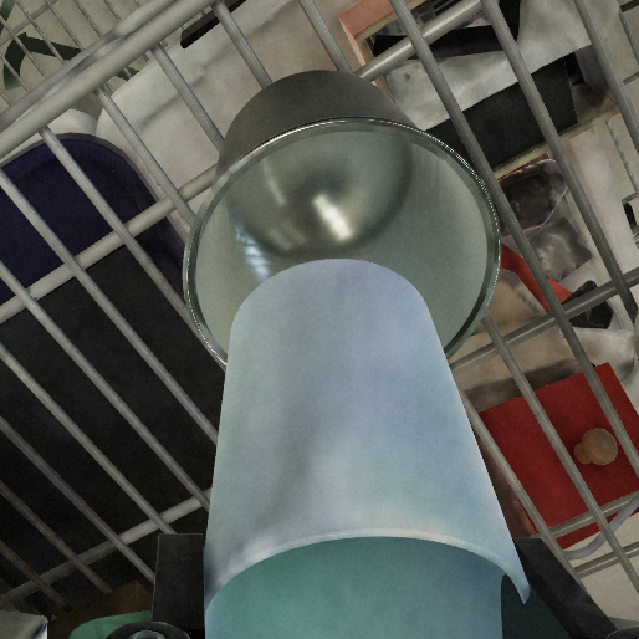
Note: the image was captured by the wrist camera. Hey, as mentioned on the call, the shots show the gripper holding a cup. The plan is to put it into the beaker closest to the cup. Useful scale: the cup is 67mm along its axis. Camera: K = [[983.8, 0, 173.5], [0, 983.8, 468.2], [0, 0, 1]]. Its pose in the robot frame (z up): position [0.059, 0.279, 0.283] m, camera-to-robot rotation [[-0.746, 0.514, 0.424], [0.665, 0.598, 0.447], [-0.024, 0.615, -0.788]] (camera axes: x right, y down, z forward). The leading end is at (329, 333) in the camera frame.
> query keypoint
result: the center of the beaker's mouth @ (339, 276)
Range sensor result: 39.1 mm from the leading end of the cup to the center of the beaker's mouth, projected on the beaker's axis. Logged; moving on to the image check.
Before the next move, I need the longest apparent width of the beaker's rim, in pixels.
310 px
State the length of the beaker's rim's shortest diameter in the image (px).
271 px
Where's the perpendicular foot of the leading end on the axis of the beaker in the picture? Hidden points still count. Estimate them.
(360, 364)
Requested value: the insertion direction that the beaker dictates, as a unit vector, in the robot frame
[0.00, 0.00, -1.00]
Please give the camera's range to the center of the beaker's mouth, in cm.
24.1 cm
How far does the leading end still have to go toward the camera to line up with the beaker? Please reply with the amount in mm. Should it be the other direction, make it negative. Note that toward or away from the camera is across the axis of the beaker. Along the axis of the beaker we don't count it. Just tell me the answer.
-9.0
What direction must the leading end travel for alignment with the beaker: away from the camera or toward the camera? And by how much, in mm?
away, 9.0 mm
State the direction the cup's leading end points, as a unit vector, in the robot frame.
[-0.15, -0.17, -0.97]
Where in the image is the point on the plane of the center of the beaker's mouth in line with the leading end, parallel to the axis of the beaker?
(312, 247)
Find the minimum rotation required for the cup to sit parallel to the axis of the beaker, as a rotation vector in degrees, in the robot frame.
[10, -8, 0]
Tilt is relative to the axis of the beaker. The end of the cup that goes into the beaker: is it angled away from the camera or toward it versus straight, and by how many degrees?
Toward the camera, 12°
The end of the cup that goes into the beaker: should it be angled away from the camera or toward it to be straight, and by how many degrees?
Away from the camera, 12°
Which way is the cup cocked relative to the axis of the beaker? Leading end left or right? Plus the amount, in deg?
right, 3 degrees
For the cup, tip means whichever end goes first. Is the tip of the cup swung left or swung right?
It's swung right.
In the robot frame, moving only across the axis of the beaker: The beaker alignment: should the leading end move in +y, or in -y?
+y
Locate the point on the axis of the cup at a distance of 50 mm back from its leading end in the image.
(352, 536)
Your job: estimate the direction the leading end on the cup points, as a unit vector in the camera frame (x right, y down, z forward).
[0.02, -0.78, 0.63]
